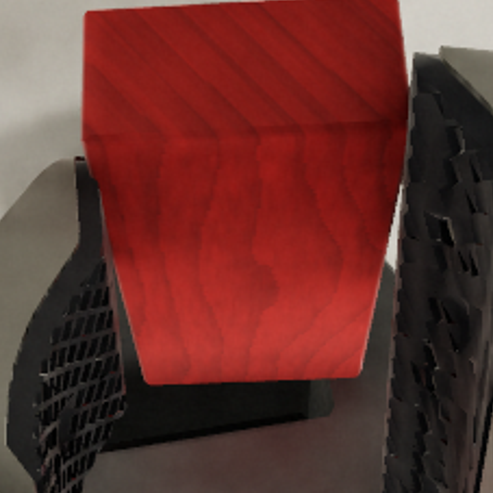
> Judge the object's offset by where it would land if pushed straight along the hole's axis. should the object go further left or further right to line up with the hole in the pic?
further left
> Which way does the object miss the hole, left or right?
right
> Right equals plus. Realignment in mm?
-7 mm
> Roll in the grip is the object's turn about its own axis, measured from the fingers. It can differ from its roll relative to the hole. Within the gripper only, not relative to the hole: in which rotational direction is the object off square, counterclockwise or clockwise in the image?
Counterclockwise
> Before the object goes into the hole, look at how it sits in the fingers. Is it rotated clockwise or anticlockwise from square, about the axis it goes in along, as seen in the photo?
It's rotated anticlockwise from square.
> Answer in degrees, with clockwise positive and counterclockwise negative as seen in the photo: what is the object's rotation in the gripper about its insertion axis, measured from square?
-2°
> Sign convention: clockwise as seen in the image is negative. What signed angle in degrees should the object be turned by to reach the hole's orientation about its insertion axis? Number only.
8
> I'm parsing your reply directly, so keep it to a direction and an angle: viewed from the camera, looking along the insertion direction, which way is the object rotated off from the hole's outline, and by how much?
clockwise 8°
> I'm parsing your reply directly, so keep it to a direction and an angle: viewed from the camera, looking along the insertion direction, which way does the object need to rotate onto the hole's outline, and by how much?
counterclockwise 8°
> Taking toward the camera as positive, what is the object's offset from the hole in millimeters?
-1 mm
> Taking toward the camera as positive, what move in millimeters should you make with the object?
1 mm
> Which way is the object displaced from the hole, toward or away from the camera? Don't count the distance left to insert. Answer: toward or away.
away
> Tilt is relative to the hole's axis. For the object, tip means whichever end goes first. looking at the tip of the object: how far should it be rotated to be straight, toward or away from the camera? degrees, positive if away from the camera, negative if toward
-2°
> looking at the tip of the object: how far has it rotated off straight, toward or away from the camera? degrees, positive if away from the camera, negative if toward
+2°
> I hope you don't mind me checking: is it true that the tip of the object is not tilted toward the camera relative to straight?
Yes
